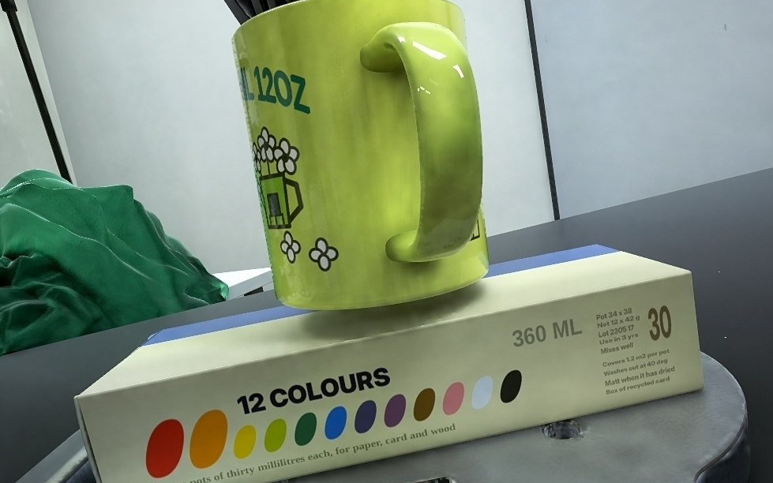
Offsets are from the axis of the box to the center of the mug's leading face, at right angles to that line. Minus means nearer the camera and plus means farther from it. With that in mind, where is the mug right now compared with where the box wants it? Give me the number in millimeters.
+3.3 mm
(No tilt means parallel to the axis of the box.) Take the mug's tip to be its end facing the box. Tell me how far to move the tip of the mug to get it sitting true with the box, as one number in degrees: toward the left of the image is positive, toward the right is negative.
-3°
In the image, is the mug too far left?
No
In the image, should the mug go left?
Yes
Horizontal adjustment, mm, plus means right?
-0.6 mm
